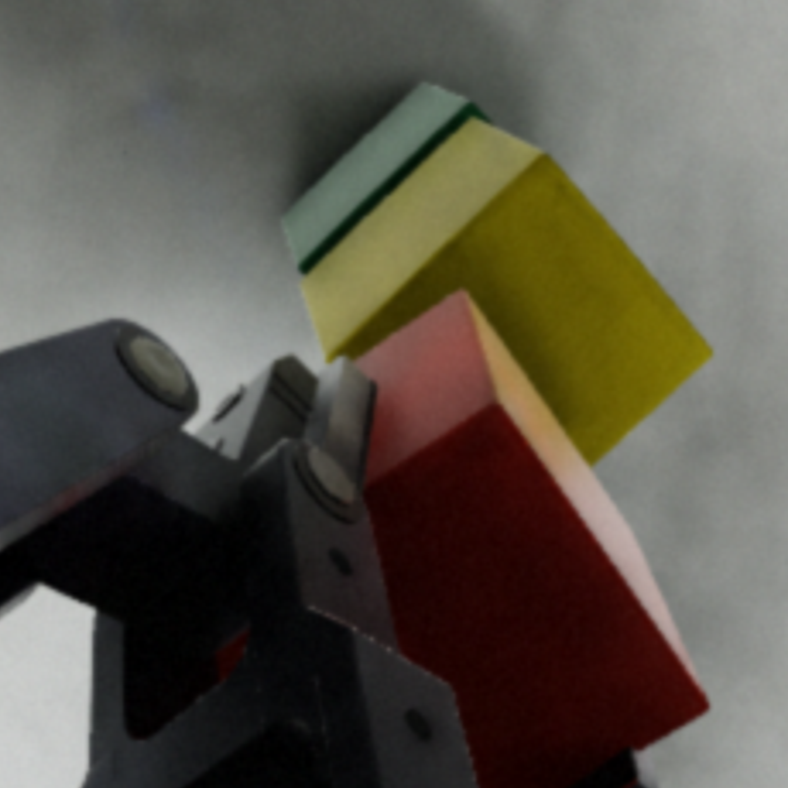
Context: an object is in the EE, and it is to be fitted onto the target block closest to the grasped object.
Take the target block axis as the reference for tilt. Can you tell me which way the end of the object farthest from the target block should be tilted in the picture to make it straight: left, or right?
Right
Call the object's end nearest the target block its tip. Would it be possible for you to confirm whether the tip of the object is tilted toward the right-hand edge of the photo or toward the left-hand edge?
It is tilted toward the right-hand edge.
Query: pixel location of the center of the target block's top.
[531, 356]
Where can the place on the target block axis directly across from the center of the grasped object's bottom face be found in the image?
[561, 391]
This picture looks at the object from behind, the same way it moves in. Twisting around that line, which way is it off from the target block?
Clockwise.
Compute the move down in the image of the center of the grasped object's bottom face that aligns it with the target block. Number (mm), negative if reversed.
-17
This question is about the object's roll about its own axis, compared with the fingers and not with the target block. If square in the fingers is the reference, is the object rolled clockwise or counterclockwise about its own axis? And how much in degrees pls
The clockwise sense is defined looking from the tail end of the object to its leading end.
Clockwise, 7°
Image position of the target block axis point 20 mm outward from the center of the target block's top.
[569, 400]
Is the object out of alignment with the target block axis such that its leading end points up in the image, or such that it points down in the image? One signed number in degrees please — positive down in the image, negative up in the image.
2
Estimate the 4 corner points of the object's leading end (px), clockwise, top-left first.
[198, 468], [462, 285], [632, 531], [385, 682]
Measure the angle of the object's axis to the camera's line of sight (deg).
25°
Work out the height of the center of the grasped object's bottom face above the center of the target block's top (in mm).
16 mm
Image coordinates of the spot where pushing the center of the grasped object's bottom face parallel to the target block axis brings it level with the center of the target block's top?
[401, 457]
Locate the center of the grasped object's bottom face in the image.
[420, 500]
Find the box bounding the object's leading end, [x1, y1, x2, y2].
[198, 285, 632, 682]
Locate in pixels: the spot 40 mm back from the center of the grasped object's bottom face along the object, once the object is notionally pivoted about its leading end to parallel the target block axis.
[482, 644]
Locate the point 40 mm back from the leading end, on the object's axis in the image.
[432, 639]
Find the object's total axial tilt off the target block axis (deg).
9°
